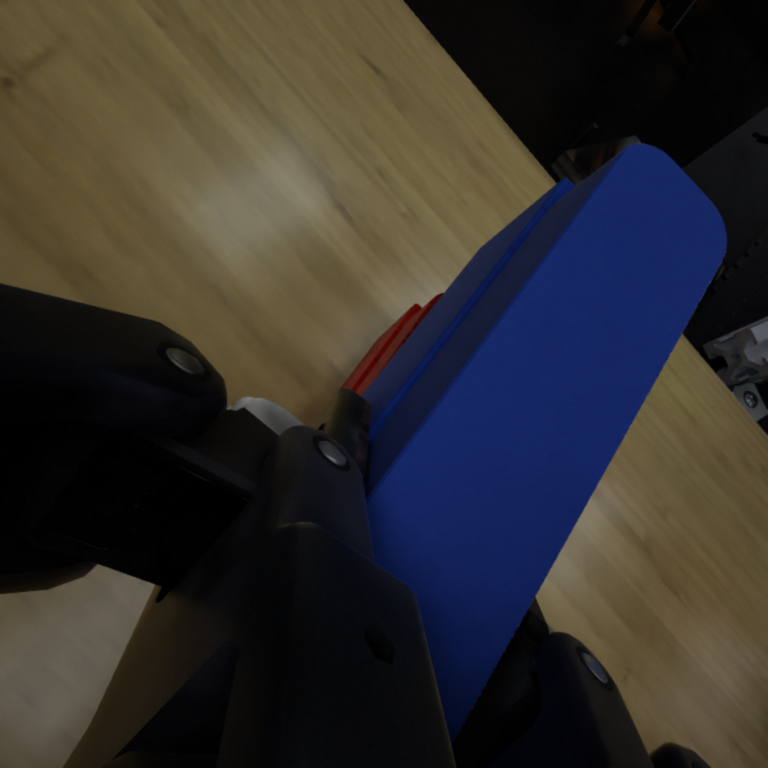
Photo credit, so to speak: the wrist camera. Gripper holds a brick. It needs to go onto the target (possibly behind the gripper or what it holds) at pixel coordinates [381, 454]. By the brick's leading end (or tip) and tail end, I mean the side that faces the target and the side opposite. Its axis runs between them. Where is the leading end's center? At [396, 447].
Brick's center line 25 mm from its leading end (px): [435, 443]
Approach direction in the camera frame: [-0.39, 0.27, 0.88]
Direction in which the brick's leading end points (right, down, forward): [-0.31, 0.15, 0.94]
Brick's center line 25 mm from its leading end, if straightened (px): [444, 428]
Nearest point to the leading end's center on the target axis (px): [397, 449]
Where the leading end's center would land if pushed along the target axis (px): [380, 453]
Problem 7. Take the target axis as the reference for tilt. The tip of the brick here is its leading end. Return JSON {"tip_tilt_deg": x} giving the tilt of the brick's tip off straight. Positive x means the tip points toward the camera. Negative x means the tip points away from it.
{"tip_tilt_deg": -7}
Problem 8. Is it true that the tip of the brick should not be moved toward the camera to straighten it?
No
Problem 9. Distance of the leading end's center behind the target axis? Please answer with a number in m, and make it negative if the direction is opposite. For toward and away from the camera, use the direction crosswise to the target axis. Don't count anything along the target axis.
0.000
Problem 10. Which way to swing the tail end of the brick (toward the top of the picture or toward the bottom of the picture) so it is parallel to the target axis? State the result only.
Up
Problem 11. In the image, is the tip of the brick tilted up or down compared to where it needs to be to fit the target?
up
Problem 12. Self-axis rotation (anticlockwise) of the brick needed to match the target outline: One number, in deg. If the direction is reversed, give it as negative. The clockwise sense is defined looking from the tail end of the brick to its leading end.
+1
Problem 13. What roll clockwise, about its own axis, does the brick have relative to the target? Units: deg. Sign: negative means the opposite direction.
+1
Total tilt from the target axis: 9°
